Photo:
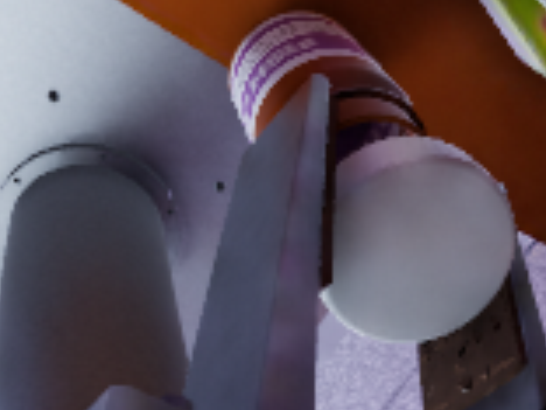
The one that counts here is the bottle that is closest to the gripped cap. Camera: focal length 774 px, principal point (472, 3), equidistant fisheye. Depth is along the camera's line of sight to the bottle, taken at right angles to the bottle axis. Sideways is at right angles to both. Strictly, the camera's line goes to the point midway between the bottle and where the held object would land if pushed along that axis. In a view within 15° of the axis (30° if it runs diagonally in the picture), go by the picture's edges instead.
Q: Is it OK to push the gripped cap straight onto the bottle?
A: No. Tilt the gripped cap's rear end 7° to the far side, pivoting on its leading end. Then slide it straight on.

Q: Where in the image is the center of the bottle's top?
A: (367, 184)

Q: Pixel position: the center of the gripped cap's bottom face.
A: (402, 230)

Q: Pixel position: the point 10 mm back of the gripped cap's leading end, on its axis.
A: (419, 254)

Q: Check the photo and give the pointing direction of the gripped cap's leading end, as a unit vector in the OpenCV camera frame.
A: [-0.38, -0.15, 0.91]

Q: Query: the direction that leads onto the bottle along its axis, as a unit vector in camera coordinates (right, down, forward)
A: [-0.43, -0.26, 0.87]

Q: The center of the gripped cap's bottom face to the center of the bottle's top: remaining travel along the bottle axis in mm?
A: 18.7 mm

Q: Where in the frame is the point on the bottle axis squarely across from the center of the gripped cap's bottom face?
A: (400, 231)

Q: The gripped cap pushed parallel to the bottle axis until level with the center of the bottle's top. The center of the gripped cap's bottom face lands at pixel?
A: (369, 183)
